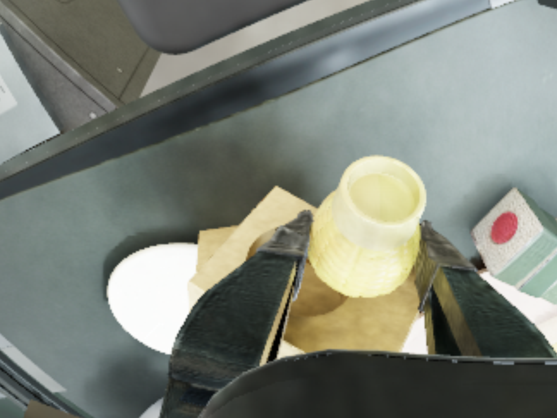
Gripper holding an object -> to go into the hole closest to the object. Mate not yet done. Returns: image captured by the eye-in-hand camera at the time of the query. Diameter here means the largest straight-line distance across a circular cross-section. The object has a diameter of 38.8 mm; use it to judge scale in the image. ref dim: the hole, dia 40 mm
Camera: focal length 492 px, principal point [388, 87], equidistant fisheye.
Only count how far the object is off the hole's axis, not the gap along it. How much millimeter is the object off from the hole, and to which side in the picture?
17.7 mm to the right
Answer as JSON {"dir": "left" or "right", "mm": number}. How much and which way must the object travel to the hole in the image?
{"dir": "left", "mm": 17.7}
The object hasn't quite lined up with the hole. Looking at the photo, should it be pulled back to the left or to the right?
It should be pulled back to the left.
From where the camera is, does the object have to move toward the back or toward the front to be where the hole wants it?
front
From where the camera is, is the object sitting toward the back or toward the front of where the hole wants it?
back
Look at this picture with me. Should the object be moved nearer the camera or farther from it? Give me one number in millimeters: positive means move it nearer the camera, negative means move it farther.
+8.5 mm
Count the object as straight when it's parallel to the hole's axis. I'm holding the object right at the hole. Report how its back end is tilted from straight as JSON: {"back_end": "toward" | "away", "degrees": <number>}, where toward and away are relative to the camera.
{"back_end": "toward", "degrees": 9}
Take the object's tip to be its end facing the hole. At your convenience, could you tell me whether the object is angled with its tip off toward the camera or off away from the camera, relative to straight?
Away
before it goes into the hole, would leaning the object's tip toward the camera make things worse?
no
